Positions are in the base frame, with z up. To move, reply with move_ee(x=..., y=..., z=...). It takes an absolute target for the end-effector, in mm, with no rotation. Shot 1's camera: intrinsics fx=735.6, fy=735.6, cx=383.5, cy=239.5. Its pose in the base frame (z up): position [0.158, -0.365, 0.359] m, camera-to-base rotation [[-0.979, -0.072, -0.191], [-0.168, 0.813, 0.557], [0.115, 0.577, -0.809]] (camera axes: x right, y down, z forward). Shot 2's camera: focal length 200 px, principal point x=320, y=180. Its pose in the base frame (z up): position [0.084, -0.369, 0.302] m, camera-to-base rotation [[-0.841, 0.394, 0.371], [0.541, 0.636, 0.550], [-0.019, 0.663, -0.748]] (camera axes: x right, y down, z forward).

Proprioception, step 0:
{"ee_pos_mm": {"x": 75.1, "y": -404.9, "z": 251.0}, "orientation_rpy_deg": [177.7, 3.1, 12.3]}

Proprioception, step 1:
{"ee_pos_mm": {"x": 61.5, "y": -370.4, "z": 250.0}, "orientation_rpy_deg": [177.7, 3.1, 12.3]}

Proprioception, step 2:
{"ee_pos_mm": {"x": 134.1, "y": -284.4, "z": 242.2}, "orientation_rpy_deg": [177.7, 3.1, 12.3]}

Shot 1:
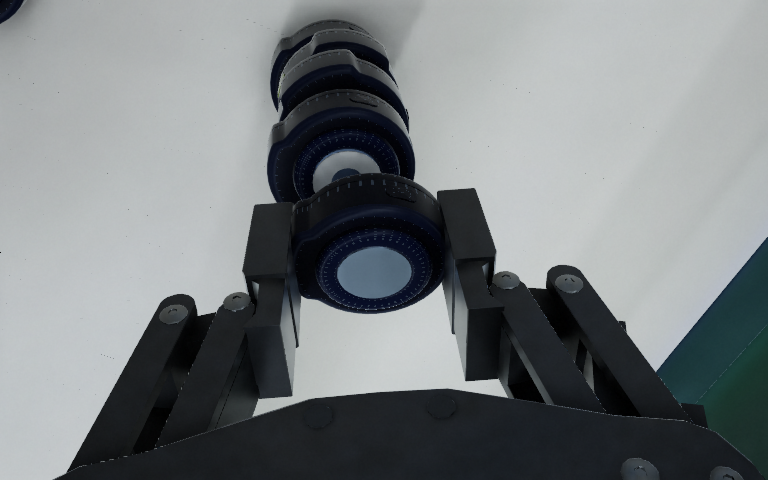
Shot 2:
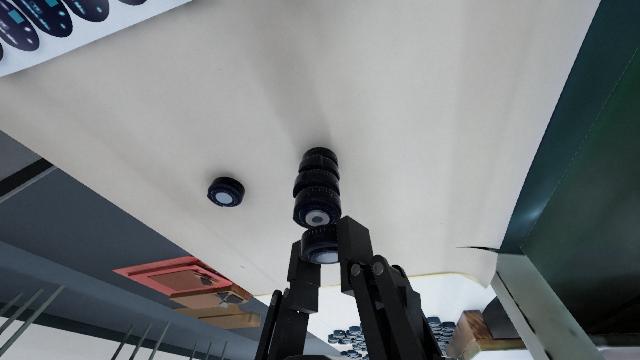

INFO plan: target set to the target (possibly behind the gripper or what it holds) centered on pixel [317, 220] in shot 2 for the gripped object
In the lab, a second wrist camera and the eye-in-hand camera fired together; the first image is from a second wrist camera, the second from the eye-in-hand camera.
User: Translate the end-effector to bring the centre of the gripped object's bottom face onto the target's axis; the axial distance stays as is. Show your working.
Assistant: Now at {"x": 134.1, "y": -284.4, "z": 242.2}
Move by {"x": 3.6, "y": -4.3, "z": 0.0}
x: 134.1 + 3.6 = 137.7
y: -284.4 - 4.3 = -288.7
z: 242.2 + 0.0 = 242.2
Answer: move_ee(x=137.7, y=-288.7, z=242.2)

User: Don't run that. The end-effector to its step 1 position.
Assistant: move_ee(x=61.5, y=-370.4, z=250.0)

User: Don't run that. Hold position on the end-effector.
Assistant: move_ee(x=134.1, y=-284.4, z=242.2)
